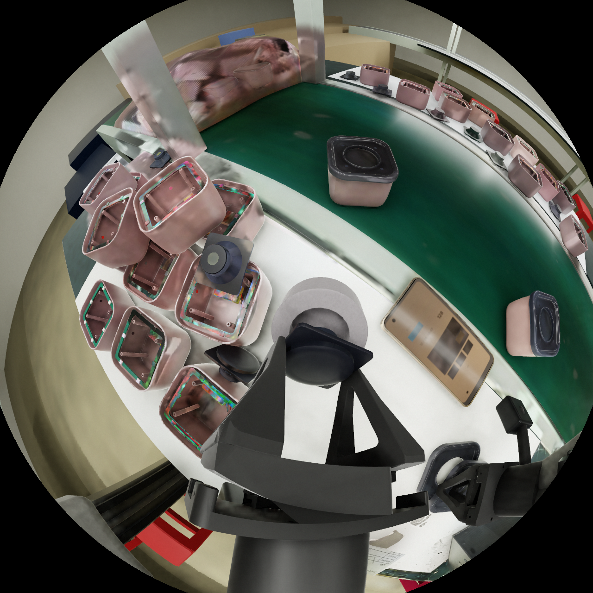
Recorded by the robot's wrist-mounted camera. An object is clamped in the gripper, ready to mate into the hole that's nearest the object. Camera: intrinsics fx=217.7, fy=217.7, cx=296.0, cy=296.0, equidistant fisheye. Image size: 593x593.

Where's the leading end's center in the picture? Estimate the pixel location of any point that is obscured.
(318, 339)
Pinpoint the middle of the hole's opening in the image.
(319, 335)
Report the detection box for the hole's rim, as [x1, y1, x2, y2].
[289, 307, 349, 360]
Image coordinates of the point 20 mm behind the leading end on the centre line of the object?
(316, 363)
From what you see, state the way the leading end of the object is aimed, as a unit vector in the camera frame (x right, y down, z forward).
[0.11, -0.62, 0.77]
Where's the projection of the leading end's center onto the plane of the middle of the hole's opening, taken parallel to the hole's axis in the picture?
(318, 335)
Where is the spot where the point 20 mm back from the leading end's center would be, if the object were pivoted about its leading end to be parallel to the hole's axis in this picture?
(316, 356)
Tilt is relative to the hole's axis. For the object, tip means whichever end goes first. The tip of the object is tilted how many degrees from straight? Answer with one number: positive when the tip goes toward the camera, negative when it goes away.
+19°
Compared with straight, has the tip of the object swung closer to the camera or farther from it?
closer
